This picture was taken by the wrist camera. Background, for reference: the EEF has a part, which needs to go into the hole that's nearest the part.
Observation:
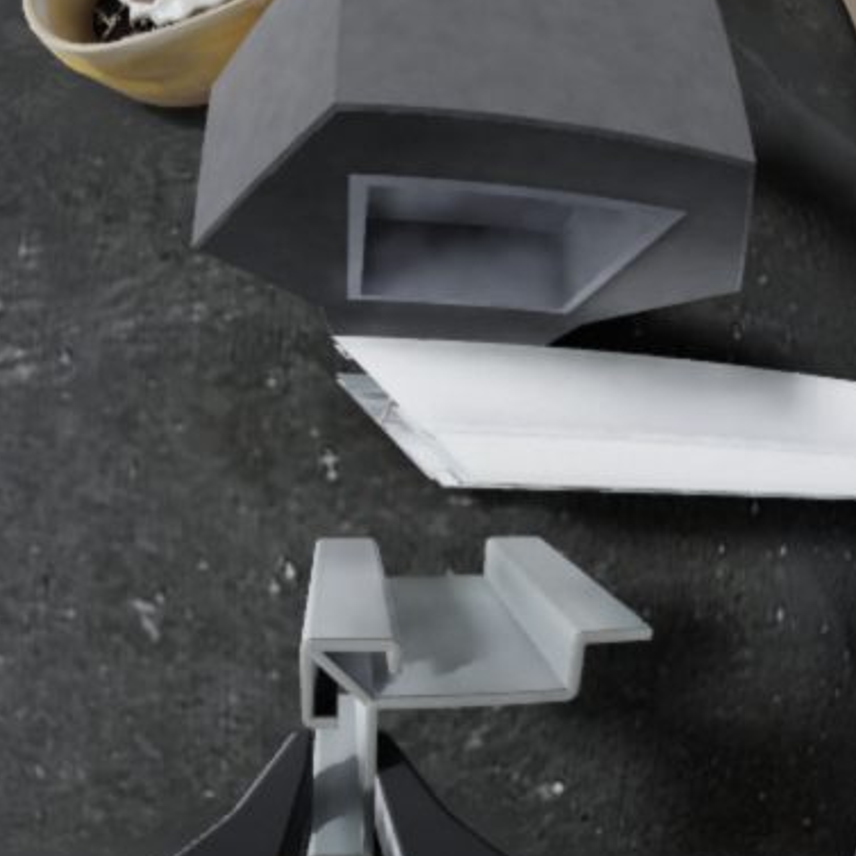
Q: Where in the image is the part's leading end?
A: [451, 575]

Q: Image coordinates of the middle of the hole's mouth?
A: [487, 259]

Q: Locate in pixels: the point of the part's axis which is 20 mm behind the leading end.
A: [446, 681]

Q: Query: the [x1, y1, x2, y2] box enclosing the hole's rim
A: [360, 185, 663, 309]

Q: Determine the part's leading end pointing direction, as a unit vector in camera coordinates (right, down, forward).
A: [0.00, -0.99, -0.16]

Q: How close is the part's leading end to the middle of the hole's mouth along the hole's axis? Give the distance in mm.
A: 62.9 mm

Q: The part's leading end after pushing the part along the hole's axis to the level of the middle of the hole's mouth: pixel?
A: [458, 224]

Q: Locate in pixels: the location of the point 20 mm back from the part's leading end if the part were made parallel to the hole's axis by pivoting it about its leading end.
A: [444, 688]

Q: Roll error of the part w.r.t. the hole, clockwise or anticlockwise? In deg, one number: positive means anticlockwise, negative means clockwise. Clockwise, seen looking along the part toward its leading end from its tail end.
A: -1

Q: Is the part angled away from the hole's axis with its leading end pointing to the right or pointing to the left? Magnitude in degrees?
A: 0°

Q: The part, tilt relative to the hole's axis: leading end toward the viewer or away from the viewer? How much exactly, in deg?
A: 10° toward

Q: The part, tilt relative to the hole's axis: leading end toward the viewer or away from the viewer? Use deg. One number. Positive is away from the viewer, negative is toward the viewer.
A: -10

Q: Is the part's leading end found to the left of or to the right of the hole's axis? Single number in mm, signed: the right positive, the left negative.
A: -5.6

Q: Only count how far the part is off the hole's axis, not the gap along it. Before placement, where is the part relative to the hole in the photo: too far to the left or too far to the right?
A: It's too far to the left.

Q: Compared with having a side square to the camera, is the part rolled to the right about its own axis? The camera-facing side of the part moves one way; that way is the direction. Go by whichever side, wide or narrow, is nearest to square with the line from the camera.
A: yes

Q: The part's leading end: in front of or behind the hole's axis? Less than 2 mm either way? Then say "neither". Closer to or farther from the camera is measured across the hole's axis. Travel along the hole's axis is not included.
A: in front

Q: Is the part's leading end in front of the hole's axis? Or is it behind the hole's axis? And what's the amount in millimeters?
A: 18.0 mm in front

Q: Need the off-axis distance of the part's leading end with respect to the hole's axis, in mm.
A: 18.8
